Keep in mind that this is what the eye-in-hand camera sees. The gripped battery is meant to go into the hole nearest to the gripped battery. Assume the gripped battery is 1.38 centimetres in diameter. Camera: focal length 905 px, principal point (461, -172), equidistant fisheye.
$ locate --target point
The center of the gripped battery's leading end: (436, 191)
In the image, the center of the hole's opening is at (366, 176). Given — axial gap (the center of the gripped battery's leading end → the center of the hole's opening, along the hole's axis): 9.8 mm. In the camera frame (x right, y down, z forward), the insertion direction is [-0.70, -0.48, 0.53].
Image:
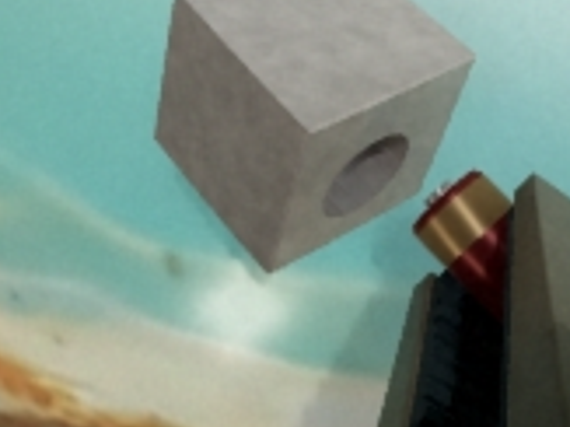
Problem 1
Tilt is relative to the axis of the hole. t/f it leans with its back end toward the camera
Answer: false
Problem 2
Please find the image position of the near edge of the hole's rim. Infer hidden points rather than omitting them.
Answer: (349, 161)
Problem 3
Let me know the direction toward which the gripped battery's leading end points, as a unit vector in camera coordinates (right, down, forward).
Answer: [-0.69, -0.63, 0.35]
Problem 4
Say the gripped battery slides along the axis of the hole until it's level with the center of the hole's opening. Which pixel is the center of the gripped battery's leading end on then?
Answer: (391, 149)
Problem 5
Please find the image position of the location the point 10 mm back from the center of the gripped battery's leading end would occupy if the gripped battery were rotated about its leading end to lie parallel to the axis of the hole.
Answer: (484, 234)
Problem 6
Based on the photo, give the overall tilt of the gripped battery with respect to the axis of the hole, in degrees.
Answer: 13°
